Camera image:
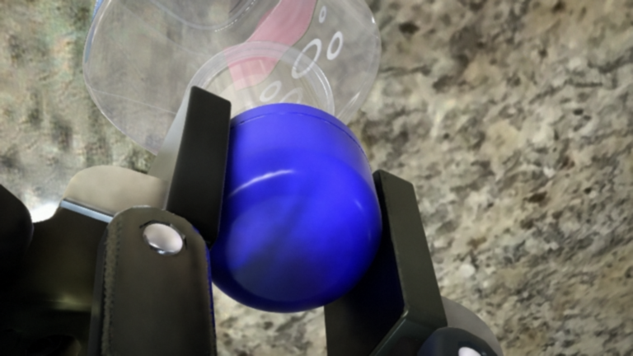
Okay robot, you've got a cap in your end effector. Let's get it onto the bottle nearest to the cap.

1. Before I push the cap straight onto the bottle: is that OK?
No. Tilt the cap's tail end 7° right, pivoting on its leading end. Then guide it straight on.
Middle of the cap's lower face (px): (283, 182)
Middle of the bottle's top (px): (276, 162)
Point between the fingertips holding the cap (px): (282, 178)
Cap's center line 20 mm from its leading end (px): (289, 247)
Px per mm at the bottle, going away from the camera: 4.8
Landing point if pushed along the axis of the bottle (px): (276, 164)
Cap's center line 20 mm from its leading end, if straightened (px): (306, 245)
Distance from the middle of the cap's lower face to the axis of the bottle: 0.4 mm
